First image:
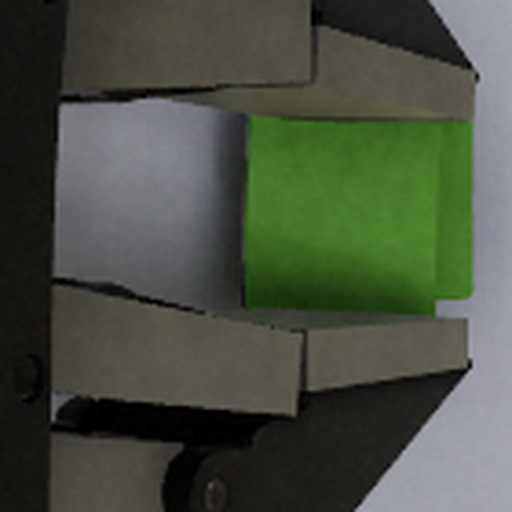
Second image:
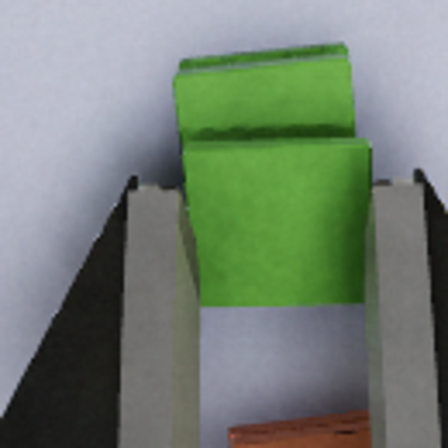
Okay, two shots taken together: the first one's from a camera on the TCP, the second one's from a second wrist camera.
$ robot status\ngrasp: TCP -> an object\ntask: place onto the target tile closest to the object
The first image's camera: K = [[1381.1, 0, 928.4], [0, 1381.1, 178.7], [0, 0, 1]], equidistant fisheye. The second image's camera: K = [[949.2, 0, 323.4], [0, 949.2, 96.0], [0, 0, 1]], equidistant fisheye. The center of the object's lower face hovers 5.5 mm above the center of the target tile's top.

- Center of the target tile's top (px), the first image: [387, 209]
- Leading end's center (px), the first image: [339, 216]
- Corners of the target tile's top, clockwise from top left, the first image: [296, 112], [475, 113], [475, 299], [298, 309]
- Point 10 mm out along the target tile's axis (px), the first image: [411, 214]
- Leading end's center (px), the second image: [280, 221]
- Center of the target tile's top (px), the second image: [269, 153]
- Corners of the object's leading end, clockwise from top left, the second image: [184, 140], [370, 136], [369, 294], [197, 297]
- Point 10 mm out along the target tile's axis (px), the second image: [273, 174]
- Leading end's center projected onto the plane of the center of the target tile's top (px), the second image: [277, 207]
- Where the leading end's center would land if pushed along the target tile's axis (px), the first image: [327, 213]
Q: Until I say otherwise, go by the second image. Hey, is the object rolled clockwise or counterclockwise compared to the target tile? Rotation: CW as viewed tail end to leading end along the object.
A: Clockwise
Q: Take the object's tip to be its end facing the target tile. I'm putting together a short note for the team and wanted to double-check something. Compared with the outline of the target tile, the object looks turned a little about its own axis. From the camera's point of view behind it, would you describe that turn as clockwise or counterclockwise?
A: Clockwise
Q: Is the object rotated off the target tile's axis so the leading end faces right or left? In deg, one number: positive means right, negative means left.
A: 5
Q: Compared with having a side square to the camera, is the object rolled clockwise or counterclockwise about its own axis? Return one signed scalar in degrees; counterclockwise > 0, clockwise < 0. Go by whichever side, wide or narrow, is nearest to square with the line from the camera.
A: 3
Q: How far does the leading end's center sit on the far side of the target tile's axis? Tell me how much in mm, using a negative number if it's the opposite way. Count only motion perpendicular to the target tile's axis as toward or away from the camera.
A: 8.6
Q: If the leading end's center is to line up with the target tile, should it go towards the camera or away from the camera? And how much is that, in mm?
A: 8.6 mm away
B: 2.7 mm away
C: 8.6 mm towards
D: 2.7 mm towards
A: C
